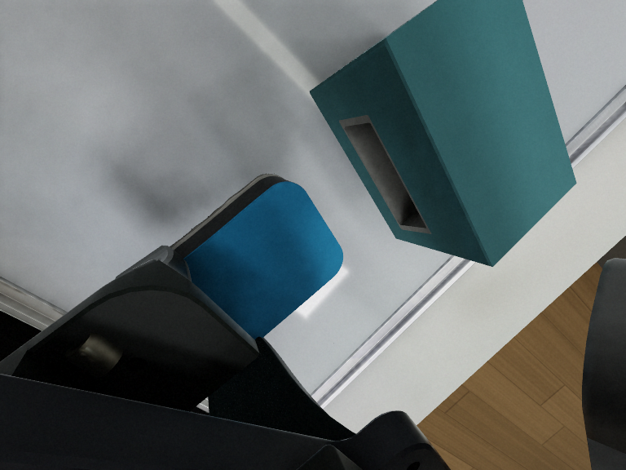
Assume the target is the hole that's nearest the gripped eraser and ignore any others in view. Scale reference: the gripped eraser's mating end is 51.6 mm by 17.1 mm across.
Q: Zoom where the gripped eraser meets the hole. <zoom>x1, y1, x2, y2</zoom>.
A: <zoom>130, 20, 470, 360</zoom>
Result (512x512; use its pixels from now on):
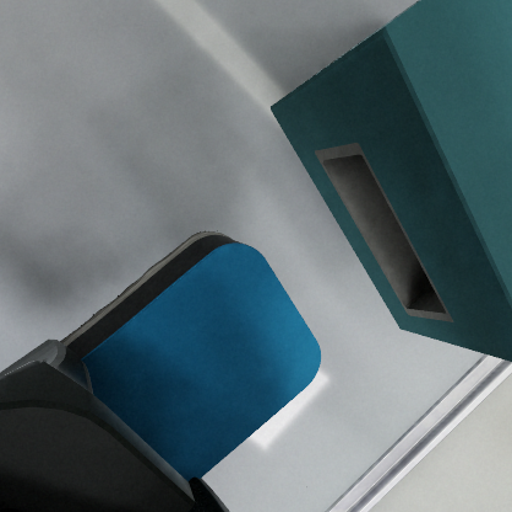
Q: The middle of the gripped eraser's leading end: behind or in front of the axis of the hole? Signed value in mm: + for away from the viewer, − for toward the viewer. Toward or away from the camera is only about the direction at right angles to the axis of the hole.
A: 1.7
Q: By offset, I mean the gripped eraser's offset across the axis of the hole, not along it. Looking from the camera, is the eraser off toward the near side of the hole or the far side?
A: Far side
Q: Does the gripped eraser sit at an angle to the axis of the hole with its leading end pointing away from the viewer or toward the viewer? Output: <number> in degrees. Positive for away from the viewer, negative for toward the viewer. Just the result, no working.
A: -1
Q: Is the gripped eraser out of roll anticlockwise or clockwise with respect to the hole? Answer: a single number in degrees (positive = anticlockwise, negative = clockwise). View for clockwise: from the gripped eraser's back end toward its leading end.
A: -10
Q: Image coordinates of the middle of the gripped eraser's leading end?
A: (280, 292)
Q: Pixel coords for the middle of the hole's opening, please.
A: (385, 239)
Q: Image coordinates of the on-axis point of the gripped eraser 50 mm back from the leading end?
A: (135, 412)
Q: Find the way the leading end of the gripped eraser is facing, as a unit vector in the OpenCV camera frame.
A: [0.76, -0.63, 0.17]
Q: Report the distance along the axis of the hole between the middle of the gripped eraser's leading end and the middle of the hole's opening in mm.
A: 33.5 mm
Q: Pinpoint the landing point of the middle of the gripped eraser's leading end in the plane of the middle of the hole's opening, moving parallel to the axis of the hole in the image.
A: (367, 221)
